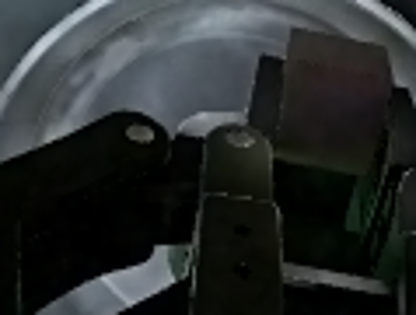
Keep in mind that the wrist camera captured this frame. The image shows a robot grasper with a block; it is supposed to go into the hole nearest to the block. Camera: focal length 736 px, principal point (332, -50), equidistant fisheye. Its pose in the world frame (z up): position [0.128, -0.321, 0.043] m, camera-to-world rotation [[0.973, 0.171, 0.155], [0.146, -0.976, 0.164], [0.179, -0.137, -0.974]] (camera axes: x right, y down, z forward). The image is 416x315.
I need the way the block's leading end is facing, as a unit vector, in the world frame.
[-0.02, -0.94, -0.34]
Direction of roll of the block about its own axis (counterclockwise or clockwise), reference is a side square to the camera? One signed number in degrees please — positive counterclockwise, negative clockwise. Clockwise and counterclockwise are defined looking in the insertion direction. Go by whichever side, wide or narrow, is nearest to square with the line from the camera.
4
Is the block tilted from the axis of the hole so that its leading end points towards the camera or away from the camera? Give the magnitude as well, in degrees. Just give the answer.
3° towards
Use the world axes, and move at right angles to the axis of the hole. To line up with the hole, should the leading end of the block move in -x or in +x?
-x
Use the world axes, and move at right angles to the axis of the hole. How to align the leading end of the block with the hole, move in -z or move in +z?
+z
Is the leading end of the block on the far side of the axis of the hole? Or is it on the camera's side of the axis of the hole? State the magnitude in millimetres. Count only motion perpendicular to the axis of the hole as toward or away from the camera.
12 mm to the far side
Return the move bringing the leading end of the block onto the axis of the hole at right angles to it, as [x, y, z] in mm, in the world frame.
[-2.2, -4.6, 10.6]
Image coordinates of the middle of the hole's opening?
(306, 193)
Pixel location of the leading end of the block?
(318, 143)
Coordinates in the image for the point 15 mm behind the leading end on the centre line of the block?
(330, 89)
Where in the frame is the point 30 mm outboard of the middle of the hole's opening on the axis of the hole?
(332, 84)
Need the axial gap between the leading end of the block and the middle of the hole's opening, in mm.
8
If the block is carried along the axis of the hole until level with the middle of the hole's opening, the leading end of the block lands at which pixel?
(311, 170)
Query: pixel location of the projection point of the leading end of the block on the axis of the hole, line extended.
(313, 166)
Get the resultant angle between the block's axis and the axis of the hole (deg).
3
